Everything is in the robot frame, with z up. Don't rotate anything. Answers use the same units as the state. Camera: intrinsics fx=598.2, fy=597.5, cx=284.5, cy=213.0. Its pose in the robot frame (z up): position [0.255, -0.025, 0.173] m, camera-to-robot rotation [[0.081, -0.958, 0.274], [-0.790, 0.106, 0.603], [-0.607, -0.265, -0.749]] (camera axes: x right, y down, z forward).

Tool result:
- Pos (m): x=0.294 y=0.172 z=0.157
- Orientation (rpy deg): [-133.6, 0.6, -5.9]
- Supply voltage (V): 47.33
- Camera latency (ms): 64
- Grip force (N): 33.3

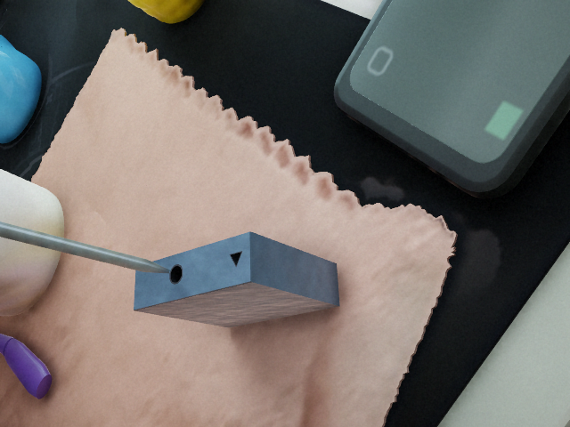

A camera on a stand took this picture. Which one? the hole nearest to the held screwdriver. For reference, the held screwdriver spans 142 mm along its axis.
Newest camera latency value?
64 ms
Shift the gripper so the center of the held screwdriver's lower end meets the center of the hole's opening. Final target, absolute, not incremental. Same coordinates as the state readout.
x=0.294 y=0.172 z=0.154
